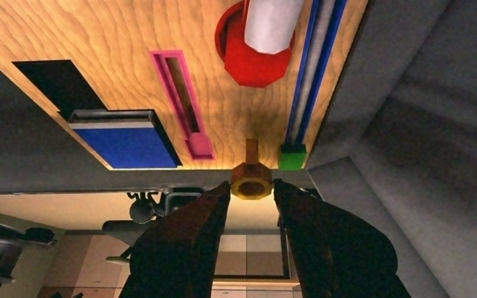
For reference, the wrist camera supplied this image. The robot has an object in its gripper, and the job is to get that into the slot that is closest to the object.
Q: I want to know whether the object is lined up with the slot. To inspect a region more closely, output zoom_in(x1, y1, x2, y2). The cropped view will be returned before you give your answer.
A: zoom_in(210, 100, 340, 230)
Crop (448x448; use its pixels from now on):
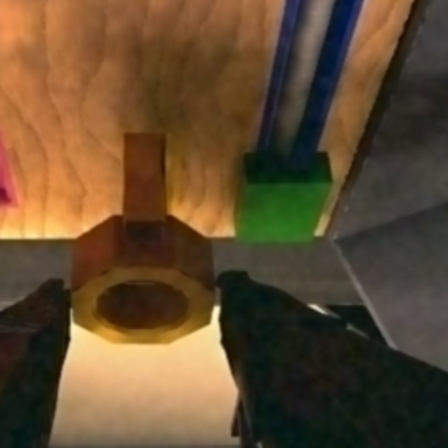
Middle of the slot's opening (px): (150, 183)
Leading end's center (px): (139, 193)
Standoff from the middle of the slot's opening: 11.1 mm
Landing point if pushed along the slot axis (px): (139, 148)
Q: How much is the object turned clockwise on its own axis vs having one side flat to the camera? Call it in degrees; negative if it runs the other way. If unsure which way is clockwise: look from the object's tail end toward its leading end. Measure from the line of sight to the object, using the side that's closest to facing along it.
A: 2
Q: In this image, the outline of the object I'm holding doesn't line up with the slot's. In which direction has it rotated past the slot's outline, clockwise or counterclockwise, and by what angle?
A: Clockwise, 2°.
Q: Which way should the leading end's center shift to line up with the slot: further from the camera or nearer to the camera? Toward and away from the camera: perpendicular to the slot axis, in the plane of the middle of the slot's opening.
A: Further
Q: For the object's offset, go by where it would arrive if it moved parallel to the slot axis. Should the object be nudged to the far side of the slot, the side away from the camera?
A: Yes
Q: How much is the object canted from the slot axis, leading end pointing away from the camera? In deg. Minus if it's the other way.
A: 9
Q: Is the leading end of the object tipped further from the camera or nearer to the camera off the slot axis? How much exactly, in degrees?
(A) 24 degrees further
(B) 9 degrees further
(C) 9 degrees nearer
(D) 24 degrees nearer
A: B
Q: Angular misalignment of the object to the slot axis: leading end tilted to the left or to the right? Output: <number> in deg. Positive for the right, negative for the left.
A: 0
